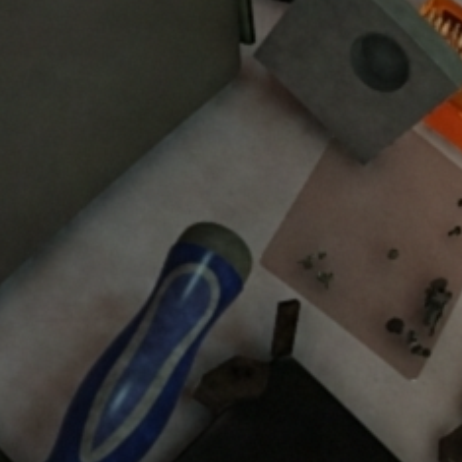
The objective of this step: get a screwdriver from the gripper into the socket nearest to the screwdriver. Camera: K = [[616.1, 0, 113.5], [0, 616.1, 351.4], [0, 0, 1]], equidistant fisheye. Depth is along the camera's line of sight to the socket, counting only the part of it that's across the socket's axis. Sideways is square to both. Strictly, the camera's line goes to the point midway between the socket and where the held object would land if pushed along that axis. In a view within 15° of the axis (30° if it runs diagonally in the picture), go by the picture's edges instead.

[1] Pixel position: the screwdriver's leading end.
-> (225, 237)
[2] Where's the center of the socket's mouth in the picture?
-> (379, 62)
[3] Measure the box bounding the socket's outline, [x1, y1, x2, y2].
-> [349, 32, 409, 92]
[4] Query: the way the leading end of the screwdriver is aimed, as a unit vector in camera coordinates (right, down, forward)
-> [0.52, -0.81, 0.26]
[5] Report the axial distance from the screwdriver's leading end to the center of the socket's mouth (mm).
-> 123
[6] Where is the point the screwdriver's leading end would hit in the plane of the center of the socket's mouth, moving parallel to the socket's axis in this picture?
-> (389, 71)
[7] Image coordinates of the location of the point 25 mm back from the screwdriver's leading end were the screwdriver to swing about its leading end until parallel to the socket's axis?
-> (172, 292)
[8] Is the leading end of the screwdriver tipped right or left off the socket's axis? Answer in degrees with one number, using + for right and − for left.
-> -12
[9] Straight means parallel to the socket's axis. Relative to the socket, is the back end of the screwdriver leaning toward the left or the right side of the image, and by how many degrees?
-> Toward the right side, 12 degrees
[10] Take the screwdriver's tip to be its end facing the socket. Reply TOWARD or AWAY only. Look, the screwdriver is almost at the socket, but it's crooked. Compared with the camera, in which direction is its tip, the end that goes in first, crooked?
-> TOWARD
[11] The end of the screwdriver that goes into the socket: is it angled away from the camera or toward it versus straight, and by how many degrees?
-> Toward the camera, 6°
